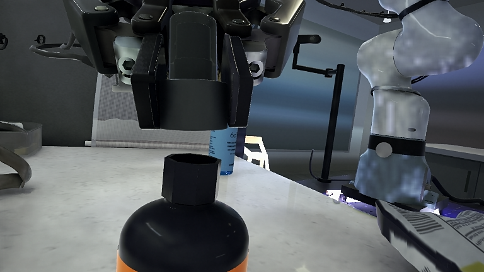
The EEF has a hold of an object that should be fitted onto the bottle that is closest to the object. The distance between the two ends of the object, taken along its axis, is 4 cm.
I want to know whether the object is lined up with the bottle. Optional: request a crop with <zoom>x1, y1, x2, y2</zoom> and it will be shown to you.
<zoom>100, 0, 350, 250</zoom>
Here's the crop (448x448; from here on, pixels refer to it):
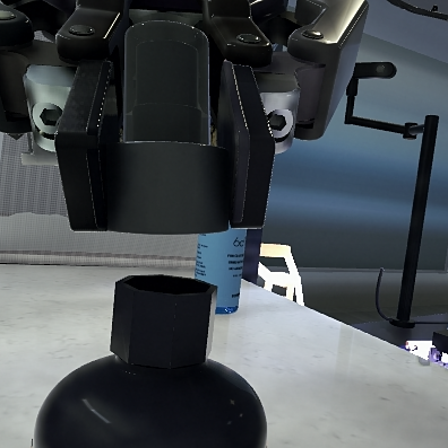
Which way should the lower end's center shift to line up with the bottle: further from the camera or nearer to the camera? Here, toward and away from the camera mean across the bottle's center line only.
nearer
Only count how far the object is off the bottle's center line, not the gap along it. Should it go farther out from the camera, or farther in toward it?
Farther in toward the camera, 4.5 mm.
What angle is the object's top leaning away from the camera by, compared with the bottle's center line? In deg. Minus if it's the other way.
1
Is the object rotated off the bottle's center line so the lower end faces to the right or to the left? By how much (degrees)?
right, 5°
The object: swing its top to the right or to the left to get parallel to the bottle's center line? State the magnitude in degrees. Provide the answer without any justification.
right, 5°
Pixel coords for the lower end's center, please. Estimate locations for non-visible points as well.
[167, 230]
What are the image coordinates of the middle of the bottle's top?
[167, 284]
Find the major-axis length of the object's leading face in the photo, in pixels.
125 px
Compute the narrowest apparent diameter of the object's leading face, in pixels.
9 px
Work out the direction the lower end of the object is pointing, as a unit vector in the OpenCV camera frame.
[-0.02, 1.00, 0.10]
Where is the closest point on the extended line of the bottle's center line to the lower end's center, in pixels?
[172, 232]
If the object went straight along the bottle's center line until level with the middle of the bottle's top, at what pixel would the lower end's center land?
[162, 279]
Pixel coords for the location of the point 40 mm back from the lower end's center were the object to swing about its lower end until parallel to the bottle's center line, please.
[185, 35]
